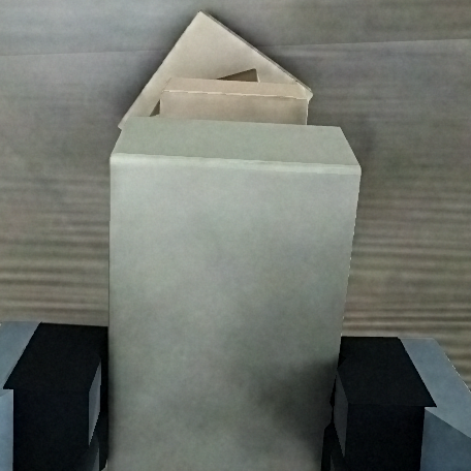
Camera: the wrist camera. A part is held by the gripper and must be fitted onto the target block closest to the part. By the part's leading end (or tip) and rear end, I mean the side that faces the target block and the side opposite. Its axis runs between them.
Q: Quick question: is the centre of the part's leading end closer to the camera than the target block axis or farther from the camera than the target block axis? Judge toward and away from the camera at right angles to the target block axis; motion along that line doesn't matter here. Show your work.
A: Leading end at (221, 313), target block at (225, 245)
Gap along the axis ≈ 31.7 mm
Pushed straight on, it lands at (225, 226)
Its miss has a component of 19.0 px closer to the camera
Scale that way ≈ 4.75 px/mm
Offset = 19.0 / 4.75 = 4.0 mm
=> closer
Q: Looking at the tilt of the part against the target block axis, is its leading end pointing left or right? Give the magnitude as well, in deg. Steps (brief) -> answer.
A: Leading end at (221, 313)
10 mm back along its center line: (221, 361)
If it were straight, that would be at (219, 355)
The difference has a component of 2.2 px right
At about 7.58 px/mm, that's 2.2 / 7.58 = 0.3 mm
Its rear end leans asin(0.3 / 10) = 2° that way, so its leading end points left
=> left, 2°
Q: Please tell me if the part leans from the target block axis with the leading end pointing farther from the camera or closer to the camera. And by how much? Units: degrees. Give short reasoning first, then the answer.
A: Leading end at (221, 313)
10 mm back along its center line: (221, 361)
If it were straight, that would be at (219, 355)
The difference has a component of 6.8 px farther from the camera
At about 6.89 px/mm, that's 6.8 / 6.89 = 1.0 mm
Its rear end leans asin(1.0 / 10) = 6° that way, so its leading end points closer to the camera
=> closer, 6°
